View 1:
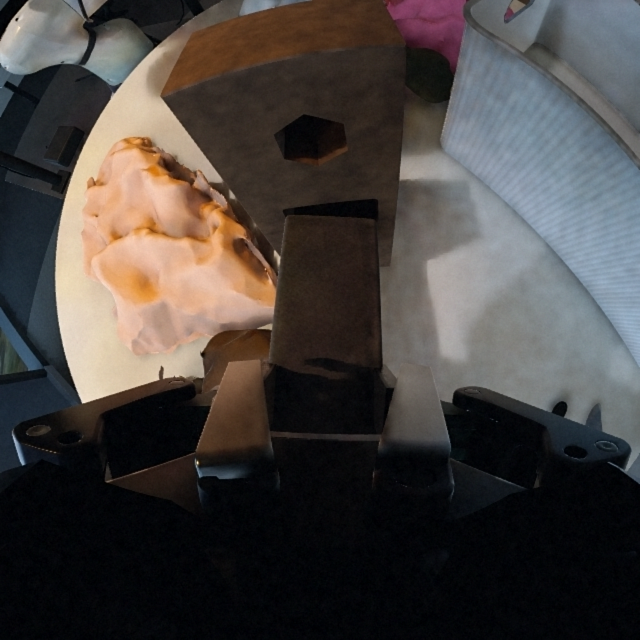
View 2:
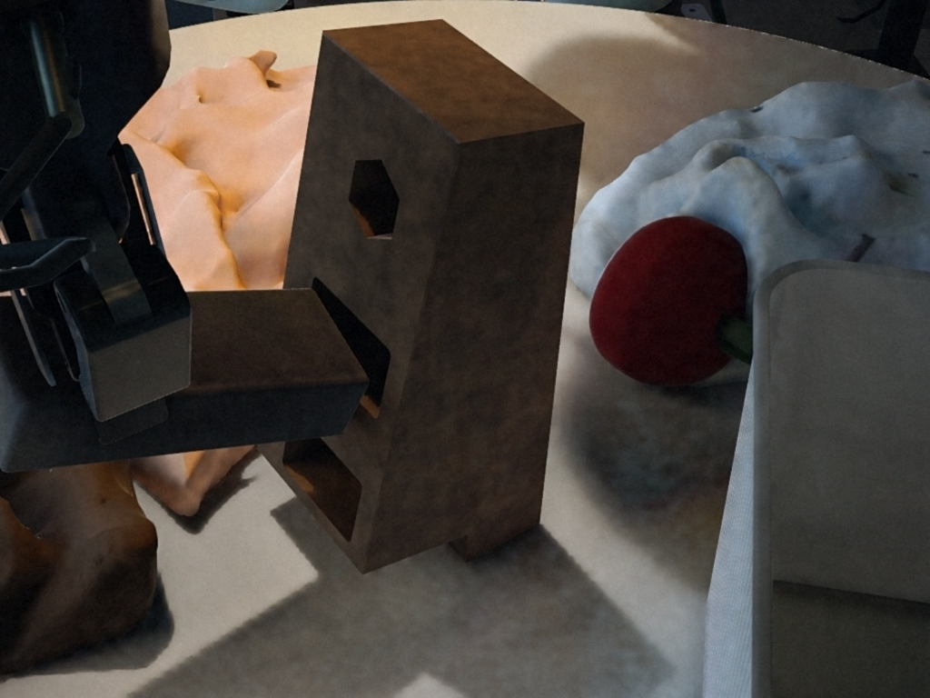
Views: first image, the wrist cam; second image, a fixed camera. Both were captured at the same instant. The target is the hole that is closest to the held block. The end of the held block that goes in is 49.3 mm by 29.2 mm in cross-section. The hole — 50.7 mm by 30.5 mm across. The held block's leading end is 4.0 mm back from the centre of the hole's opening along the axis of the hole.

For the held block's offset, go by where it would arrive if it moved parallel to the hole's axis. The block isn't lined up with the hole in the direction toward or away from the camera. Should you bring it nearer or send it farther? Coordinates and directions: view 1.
Nearer
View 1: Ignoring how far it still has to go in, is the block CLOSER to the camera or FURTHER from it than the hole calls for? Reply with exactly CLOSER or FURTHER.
FURTHER
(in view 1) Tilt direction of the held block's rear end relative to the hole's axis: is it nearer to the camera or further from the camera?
Nearer
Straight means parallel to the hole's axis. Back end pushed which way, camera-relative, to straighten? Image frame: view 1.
Away from the camera.
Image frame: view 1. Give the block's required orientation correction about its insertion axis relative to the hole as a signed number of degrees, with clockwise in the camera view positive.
-10°
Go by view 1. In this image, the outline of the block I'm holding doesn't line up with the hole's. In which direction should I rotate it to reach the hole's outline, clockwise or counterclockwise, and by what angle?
Counterclockwise, 10°.
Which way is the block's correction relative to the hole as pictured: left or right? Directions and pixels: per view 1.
Right
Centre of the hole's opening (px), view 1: [332, 217]
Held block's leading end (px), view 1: [330, 230]
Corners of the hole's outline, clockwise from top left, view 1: [281, 209], [378, 198], [378, 226], [295, 234]
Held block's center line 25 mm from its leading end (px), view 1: [329, 267]
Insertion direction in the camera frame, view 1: [-0.04, -0.98, 0.21]
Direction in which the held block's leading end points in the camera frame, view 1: [0.05, -0.93, 0.36]
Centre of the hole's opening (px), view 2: [345, 346]
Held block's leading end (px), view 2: [329, 361]
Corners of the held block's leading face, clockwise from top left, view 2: [314, 286], [374, 381], [344, 436], [287, 342]
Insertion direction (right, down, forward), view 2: [0.78, -0.22, 0.59]
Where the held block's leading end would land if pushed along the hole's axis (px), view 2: [338, 358]
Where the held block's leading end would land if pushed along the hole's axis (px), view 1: [330, 224]
